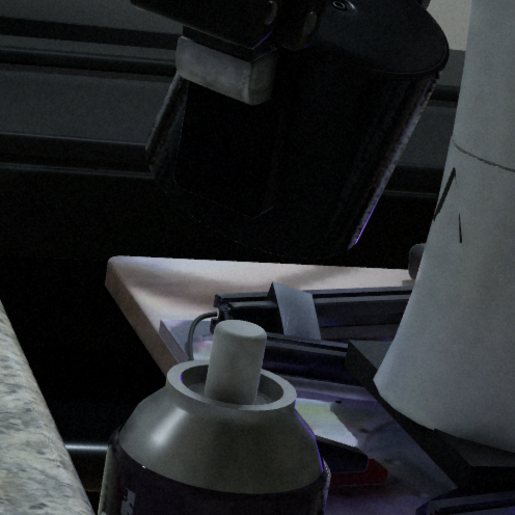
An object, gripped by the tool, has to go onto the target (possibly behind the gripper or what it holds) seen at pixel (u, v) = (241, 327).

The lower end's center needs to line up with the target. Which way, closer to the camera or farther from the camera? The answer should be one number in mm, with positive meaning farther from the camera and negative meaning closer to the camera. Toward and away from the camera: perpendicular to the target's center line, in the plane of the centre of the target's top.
-1.1

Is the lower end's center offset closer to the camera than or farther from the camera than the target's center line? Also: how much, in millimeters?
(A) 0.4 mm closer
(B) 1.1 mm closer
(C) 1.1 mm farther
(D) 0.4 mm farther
C

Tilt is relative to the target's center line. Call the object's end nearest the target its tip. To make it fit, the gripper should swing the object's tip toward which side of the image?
Right

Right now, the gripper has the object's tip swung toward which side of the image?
Left

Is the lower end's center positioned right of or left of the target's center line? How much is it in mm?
2.3 mm left

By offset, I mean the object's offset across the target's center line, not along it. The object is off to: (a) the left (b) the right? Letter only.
a

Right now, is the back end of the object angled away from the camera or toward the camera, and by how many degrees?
Toward the camera, 15 degrees

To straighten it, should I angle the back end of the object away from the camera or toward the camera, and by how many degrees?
Away from the camera, 15 degrees
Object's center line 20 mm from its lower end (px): [289, 111]
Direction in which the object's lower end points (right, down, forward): [-0.36, 0.77, 0.53]
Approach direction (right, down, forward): [-0.15, 0.94, 0.30]

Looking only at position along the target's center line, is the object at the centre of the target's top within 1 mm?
No
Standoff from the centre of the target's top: 33.2 mm
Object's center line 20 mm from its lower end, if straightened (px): [269, 97]
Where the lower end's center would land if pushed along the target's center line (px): [231, 324]
